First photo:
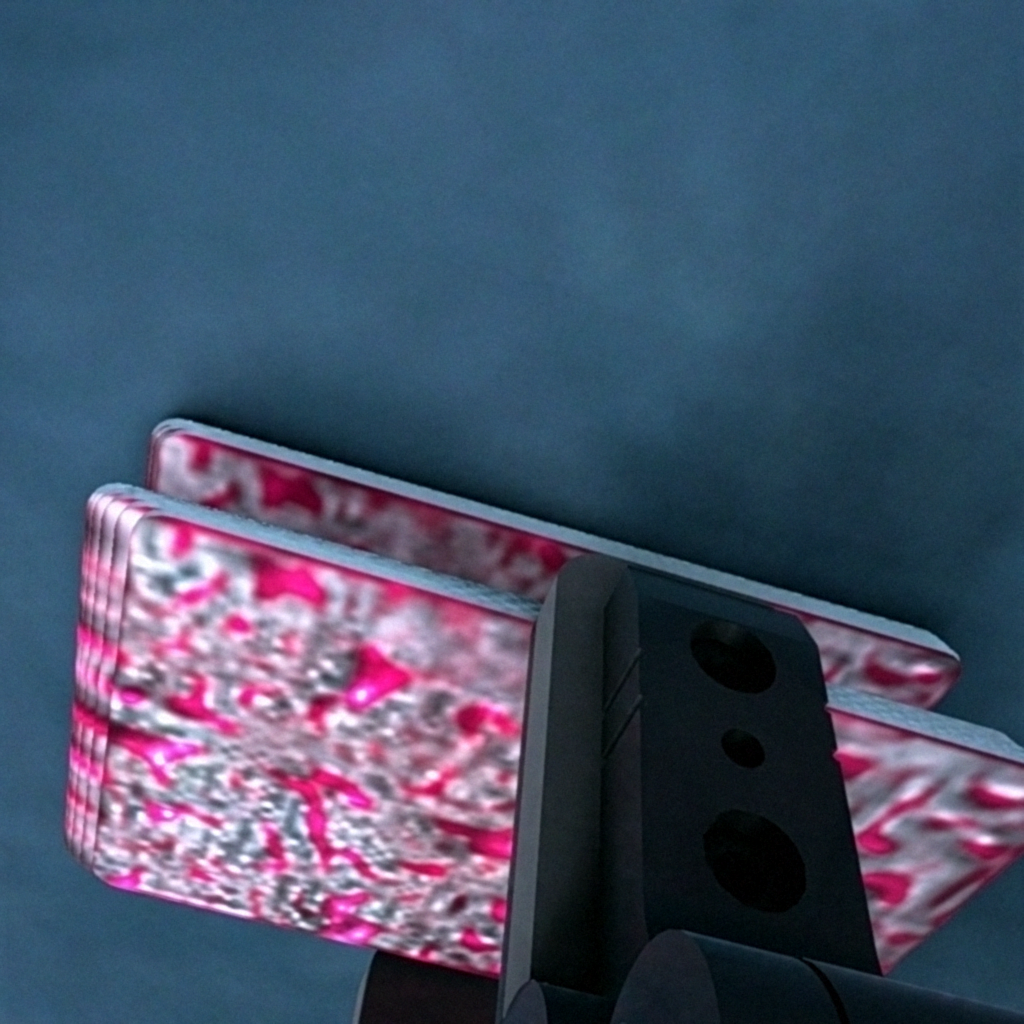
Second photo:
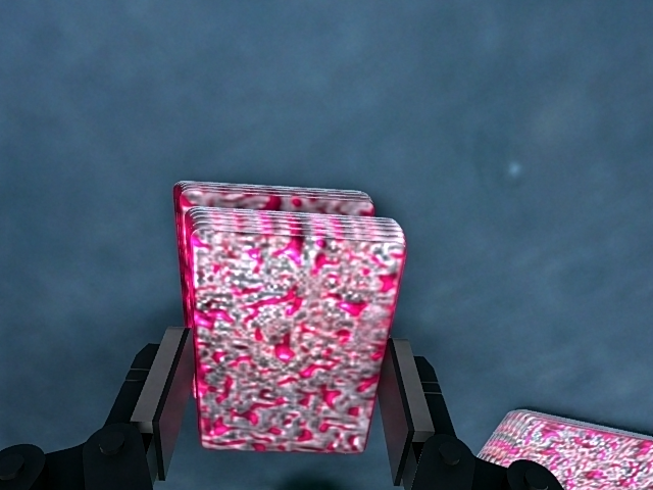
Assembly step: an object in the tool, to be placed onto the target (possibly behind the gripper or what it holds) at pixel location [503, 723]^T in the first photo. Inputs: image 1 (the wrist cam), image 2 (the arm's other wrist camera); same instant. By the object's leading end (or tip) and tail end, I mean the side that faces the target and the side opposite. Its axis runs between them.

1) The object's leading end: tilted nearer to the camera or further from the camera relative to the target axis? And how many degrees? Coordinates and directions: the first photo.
0 degrees
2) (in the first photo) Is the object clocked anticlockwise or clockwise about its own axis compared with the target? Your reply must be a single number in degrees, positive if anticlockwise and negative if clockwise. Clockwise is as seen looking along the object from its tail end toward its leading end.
0
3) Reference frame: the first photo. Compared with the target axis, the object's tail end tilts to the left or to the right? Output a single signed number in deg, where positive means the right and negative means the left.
0
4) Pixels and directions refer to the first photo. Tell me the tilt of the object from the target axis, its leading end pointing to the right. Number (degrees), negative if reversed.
0
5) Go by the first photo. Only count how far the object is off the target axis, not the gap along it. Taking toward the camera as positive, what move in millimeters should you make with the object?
-5 mm
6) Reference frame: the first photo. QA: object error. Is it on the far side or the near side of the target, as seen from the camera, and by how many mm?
Near side, 5 mm
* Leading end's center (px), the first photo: [495, 797]
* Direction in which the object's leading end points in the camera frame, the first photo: [0.09, -0.63, 0.77]
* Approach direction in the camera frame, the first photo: [0.08, -0.63, 0.77]
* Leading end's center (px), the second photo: [287, 338]
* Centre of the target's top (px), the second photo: [273, 312]
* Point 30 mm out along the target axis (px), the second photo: [267, 376]
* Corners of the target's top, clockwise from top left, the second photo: [176, 186], [376, 199], [344, 405], [191, 401]
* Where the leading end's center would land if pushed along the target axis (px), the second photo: [288, 310]
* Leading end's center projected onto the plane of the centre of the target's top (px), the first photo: [506, 693]
